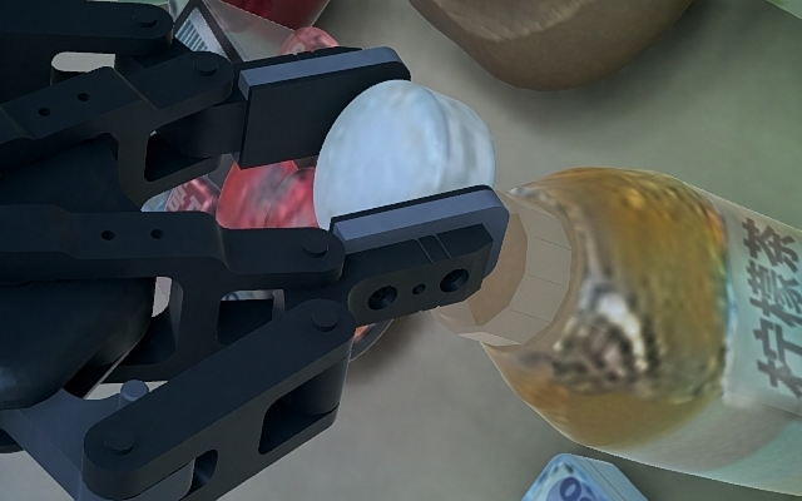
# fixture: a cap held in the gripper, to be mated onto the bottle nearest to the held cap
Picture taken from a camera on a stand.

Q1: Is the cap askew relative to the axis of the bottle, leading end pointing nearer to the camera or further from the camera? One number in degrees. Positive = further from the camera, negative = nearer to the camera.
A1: -1
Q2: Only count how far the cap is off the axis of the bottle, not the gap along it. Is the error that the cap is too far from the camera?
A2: No
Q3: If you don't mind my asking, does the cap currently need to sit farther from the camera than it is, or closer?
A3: farther
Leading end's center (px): (429, 188)
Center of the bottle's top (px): (475, 261)
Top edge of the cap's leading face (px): (459, 101)
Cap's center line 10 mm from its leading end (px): (396, 176)
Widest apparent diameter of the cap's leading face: 182 px
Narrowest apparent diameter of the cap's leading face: 123 px
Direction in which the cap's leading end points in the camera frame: [0.70, 0.23, 0.67]
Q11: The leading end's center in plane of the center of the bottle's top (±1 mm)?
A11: No
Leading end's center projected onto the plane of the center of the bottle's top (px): (505, 214)
